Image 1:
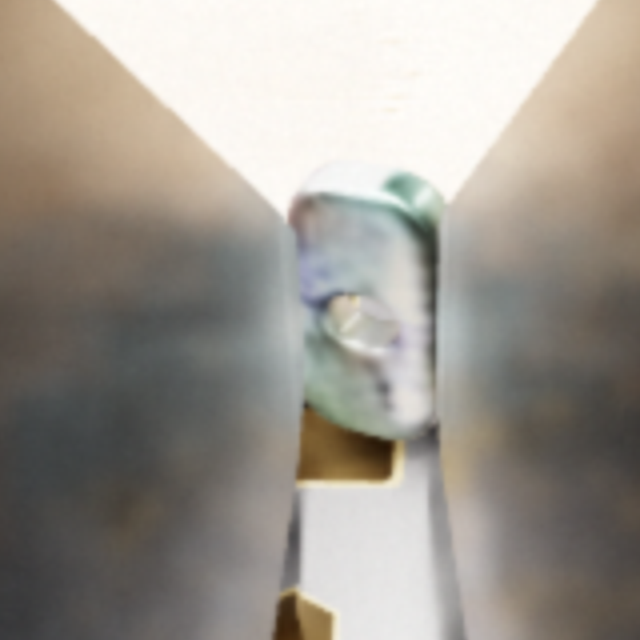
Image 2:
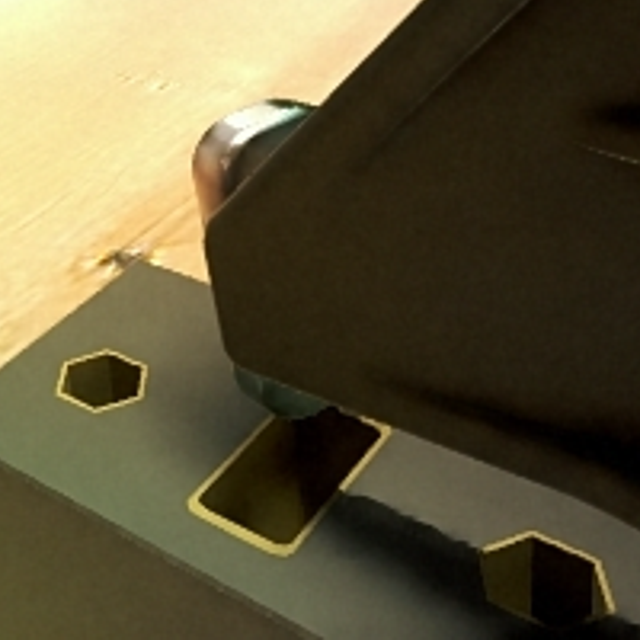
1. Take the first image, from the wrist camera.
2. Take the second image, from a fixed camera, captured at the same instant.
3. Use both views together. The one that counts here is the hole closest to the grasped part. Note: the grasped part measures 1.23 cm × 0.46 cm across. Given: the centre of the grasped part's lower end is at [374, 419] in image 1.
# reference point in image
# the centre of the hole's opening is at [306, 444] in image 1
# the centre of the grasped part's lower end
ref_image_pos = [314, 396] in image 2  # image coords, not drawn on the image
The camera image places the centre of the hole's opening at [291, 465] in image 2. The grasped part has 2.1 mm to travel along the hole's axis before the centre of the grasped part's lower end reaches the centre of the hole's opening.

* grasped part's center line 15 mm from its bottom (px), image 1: [370, 286]
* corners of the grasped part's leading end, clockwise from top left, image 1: [330, 389], [439, 416], [421, 451], [309, 422]
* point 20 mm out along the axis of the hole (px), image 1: [284, 292]
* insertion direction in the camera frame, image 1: [0.04, 0.78, 0.63]
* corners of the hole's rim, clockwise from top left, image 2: [296, 394], [386, 430], [286, 550], [193, 502]
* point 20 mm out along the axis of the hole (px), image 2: [278, 249]
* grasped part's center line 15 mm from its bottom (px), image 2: [282, 233]
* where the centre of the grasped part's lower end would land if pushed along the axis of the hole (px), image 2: [315, 417]
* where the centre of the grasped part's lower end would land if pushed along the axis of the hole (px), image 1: [375, 433]
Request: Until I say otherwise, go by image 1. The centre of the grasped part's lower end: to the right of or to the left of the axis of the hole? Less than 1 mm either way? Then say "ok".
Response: right
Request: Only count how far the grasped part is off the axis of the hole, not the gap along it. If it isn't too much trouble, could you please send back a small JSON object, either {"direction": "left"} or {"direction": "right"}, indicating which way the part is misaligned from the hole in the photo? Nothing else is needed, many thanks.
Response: {"direction": "right"}
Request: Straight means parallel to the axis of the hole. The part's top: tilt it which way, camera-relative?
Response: Toward the camera.
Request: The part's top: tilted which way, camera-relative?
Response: Away from the camera.
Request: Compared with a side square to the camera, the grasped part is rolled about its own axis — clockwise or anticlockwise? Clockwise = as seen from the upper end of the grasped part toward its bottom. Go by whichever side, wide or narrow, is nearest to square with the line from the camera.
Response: clockwise
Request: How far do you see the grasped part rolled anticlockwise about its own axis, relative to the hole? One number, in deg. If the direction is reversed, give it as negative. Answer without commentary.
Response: -19
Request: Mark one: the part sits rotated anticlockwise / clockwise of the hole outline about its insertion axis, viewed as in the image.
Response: clockwise
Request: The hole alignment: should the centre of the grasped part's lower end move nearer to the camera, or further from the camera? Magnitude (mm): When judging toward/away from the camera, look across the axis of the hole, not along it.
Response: 0 mm
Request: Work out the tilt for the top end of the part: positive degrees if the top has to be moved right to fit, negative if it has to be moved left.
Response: -2°
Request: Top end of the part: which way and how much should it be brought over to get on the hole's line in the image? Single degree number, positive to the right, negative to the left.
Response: -2°
